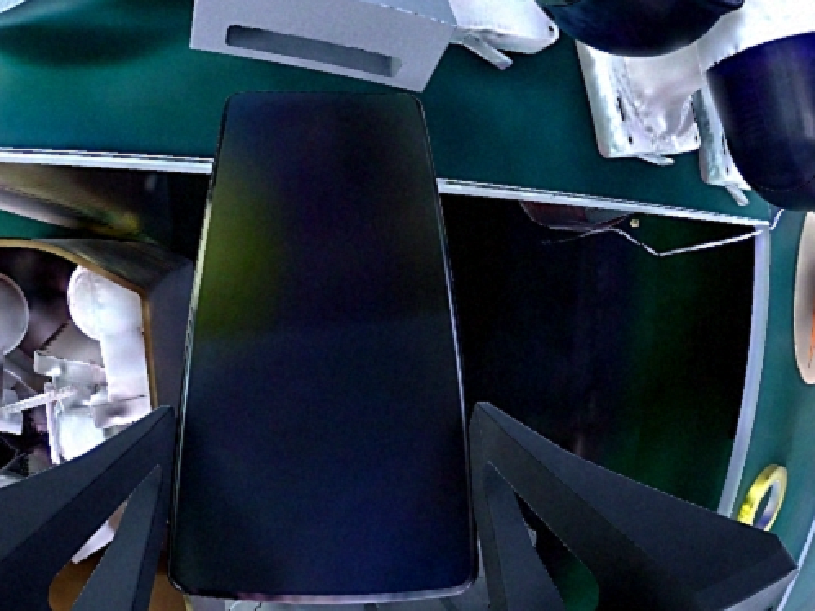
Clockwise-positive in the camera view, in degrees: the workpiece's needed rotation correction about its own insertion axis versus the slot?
14°

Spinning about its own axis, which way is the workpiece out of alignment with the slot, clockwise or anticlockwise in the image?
It's out anticlockwise.

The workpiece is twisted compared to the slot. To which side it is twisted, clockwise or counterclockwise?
Counterclockwise

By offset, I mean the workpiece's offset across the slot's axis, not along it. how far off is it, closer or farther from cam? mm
farther, 3 mm

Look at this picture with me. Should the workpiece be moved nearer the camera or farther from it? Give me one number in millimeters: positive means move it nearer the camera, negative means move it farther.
+3 mm

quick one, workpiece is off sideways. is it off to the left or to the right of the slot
to the right

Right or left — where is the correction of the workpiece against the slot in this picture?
Left
